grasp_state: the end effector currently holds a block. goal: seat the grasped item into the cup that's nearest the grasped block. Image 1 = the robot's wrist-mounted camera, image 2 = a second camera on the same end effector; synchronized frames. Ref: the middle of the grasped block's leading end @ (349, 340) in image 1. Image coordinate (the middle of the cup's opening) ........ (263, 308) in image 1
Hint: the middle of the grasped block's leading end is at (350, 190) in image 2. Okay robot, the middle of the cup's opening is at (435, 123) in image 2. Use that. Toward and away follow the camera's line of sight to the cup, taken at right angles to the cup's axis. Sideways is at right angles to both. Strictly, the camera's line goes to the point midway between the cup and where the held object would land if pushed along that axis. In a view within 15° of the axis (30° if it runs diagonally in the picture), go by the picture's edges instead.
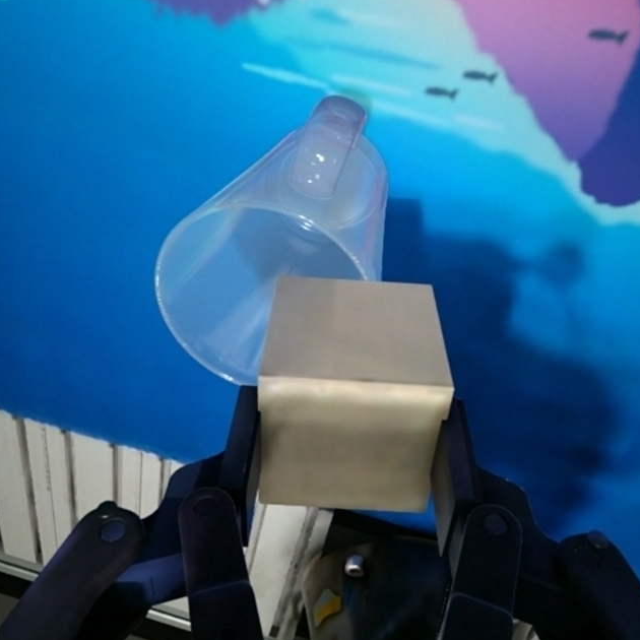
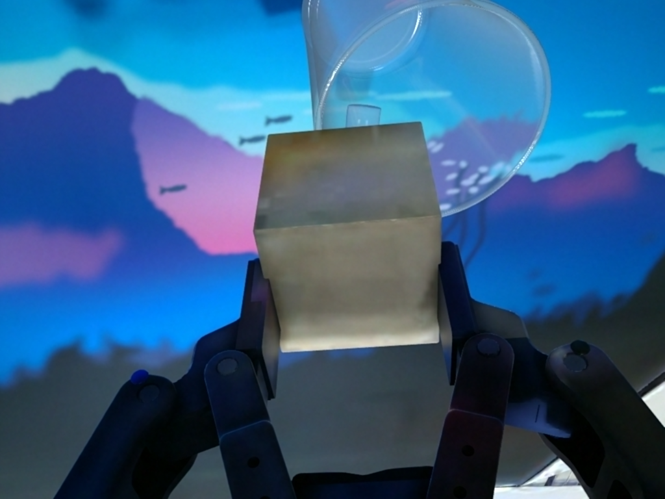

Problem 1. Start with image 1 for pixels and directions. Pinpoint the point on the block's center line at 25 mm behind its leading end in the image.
(349, 390)
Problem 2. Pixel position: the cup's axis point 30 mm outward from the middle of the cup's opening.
(238, 357)
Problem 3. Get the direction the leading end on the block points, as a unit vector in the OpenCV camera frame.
[0.02, -0.55, 0.84]
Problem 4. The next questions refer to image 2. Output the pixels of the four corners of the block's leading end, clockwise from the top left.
(267, 133), (421, 120), (422, 240), (289, 249)
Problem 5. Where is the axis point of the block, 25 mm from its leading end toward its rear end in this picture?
(351, 235)
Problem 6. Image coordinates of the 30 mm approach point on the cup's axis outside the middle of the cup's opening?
(461, 165)
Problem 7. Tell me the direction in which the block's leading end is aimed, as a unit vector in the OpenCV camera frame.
[0.00, -0.65, 0.76]
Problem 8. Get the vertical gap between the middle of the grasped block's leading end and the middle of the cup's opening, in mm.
21
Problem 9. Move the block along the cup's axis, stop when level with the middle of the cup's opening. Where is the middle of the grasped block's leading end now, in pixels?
(339, 160)
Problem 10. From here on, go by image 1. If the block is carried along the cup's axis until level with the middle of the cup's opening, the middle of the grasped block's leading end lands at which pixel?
(358, 306)
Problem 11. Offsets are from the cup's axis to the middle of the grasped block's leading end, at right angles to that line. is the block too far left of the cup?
no
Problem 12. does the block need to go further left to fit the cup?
yes
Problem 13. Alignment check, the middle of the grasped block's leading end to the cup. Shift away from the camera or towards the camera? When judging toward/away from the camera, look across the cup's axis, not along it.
away
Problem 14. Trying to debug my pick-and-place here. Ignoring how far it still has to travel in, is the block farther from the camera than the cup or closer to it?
Closer
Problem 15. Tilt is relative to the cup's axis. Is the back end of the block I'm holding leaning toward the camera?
Yes.
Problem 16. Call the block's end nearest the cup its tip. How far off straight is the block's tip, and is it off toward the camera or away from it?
3°, away from the camera
